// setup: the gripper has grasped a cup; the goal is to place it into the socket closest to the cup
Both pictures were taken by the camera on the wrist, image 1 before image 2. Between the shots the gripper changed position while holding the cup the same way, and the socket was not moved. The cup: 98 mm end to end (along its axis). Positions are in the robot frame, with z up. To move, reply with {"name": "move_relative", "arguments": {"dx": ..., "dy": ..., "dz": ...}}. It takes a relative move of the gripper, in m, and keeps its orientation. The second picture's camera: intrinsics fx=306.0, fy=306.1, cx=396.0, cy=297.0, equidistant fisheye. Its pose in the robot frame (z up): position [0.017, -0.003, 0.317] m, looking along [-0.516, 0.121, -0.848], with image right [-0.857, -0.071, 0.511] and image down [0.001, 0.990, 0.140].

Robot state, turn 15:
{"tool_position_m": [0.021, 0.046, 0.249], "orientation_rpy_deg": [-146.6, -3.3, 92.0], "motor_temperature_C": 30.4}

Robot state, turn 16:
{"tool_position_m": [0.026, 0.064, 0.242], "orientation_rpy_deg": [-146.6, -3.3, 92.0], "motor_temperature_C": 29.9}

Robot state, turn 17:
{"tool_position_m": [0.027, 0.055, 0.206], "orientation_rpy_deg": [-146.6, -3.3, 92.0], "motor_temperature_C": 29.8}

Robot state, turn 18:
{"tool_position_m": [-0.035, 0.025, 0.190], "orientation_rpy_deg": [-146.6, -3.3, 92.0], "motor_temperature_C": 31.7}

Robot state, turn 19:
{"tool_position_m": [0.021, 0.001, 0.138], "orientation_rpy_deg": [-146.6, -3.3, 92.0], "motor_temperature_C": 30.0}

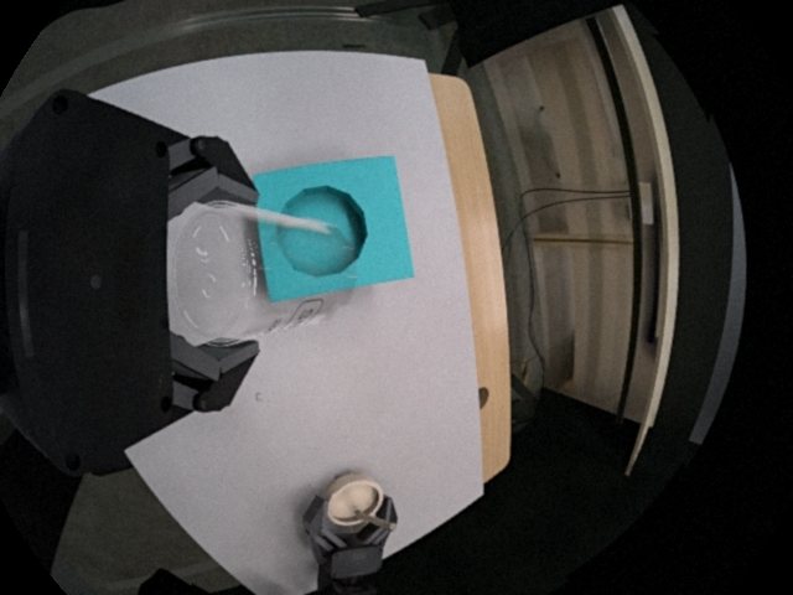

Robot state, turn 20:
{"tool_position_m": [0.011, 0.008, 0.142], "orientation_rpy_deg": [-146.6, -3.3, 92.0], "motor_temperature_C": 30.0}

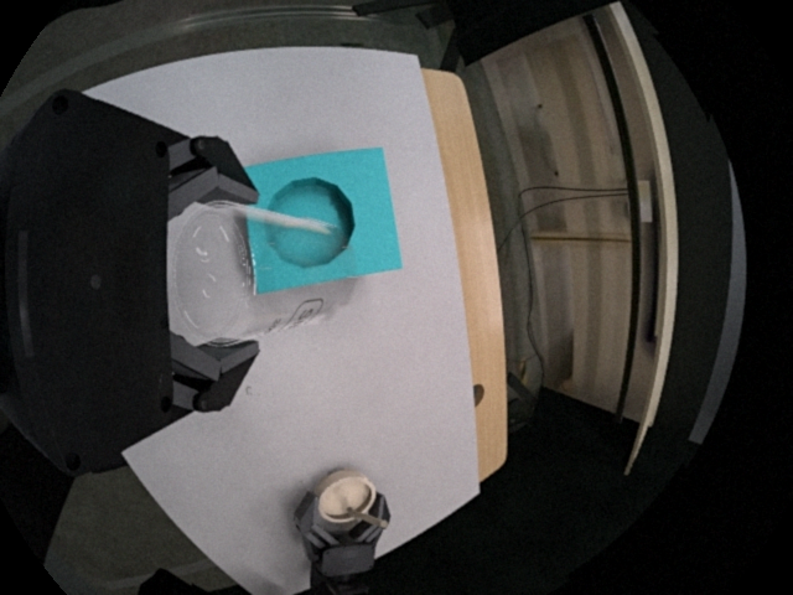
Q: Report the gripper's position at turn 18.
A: [-0.035, 0.025, 0.190]
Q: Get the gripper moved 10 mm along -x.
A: {"name": "move_relative", "arguments": {"dx": -0.010, "dy": 0.000, "dz": 0.000}}
